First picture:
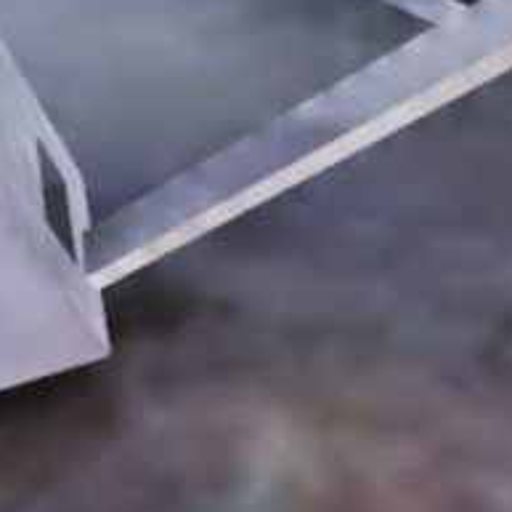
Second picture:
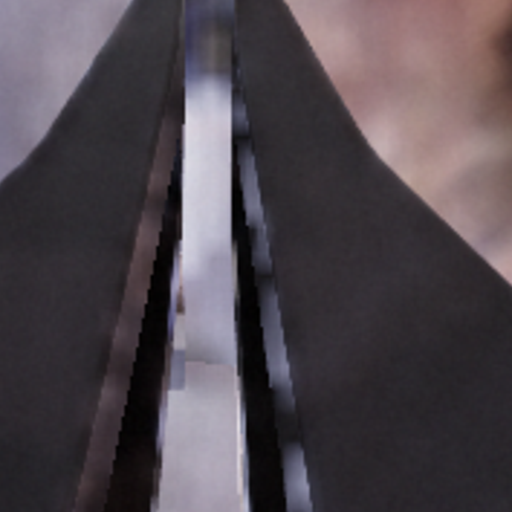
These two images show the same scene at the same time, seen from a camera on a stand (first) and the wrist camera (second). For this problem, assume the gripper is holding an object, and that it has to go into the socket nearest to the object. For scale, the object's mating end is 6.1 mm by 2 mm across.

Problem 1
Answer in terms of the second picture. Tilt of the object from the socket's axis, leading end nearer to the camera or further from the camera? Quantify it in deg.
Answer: 13 degrees further

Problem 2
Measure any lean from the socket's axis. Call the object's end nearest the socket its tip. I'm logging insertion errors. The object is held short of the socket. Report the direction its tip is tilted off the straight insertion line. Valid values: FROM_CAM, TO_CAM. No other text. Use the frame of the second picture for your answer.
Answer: FROM_CAM

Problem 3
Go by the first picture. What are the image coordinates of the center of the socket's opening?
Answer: (56, 199)

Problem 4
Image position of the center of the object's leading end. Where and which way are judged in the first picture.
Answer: (89, 260)

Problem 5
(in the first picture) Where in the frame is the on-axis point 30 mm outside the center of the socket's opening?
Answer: (364, 83)

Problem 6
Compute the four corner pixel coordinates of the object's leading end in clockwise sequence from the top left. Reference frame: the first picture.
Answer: (82, 231), (94, 244), (97, 290), (84, 278)

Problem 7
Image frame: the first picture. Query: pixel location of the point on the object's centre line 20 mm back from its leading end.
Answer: (292, 149)

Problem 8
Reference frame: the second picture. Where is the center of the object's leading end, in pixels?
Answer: (212, 357)

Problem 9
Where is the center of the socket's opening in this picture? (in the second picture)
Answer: (135, 368)

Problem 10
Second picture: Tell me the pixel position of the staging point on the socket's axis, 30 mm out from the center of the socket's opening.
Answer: (130, 175)

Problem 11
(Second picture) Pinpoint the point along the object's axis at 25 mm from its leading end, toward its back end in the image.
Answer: (213, 231)

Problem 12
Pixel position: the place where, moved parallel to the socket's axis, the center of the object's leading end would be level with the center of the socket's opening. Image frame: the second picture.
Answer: (212, 372)

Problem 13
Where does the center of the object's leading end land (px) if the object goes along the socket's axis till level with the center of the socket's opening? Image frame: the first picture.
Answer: (63, 269)

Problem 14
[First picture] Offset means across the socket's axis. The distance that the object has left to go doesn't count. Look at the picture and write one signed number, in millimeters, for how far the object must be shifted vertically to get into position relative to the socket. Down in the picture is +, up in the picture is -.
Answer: -6 mm

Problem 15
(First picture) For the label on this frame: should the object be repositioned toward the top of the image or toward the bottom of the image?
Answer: Top
